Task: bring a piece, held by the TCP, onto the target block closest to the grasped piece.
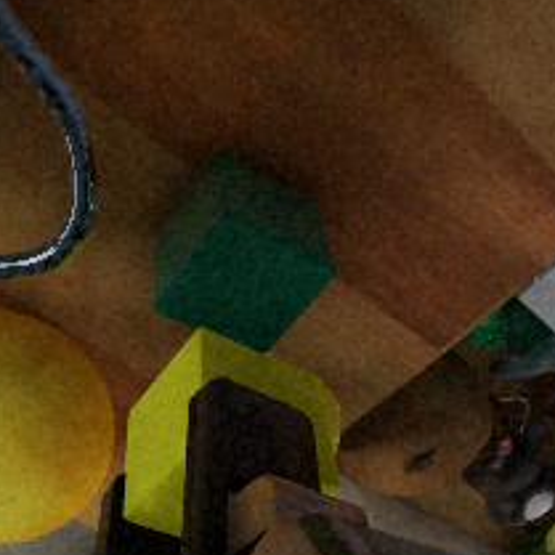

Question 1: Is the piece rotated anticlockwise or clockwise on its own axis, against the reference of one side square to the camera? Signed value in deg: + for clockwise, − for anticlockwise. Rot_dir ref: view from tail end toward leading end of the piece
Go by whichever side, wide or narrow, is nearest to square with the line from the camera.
34
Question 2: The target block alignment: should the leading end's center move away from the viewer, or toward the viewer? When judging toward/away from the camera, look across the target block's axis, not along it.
toward
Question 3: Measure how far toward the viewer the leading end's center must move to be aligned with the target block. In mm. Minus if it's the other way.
13.8
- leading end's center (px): (223, 395)
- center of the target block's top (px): (245, 293)
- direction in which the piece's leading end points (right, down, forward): [-0.04, -0.43, 0.90]
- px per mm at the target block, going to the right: 4.7
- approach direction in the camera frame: [-0.07, -0.43, 0.90]
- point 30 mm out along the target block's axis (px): (258, 396)
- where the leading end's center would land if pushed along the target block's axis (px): (219, 344)
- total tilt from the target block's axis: 2°
